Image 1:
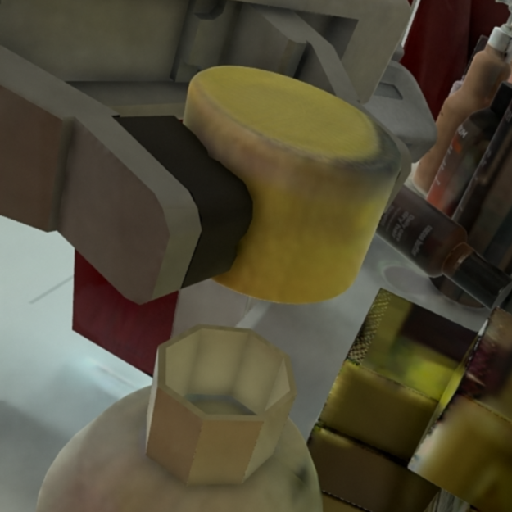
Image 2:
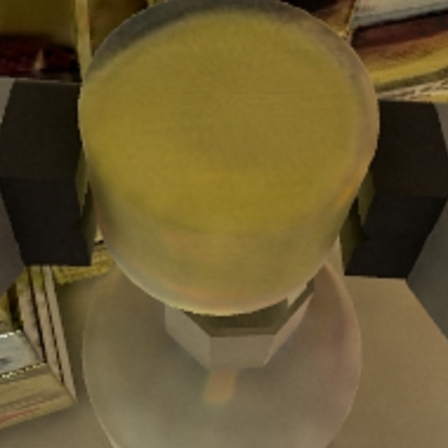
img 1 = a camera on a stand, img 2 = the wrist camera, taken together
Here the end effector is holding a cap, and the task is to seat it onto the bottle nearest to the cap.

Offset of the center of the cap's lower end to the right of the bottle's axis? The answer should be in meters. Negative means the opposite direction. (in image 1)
0.0006
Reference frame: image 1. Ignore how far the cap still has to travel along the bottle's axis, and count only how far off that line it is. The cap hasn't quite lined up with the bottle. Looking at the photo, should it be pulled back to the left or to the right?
It should be pulled back to the left.
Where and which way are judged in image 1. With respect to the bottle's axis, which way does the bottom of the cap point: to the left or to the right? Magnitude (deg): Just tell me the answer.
0°
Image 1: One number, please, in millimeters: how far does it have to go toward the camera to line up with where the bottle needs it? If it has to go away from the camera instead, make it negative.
+5.2 mm
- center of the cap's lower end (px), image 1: (267, 246)
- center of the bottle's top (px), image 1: (229, 369)
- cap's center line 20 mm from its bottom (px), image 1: (296, 144)
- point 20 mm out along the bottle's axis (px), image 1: (250, 293)
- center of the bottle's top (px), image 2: (238, 263)
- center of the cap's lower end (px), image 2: (219, 202)
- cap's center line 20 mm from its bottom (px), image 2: (228, 119)
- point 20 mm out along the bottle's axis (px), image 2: (248, 212)
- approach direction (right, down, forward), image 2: [-0.08, 0.52, 0.85]
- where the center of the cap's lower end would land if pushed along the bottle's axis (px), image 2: (211, 275)
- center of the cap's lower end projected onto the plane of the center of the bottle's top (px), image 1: (237, 353)
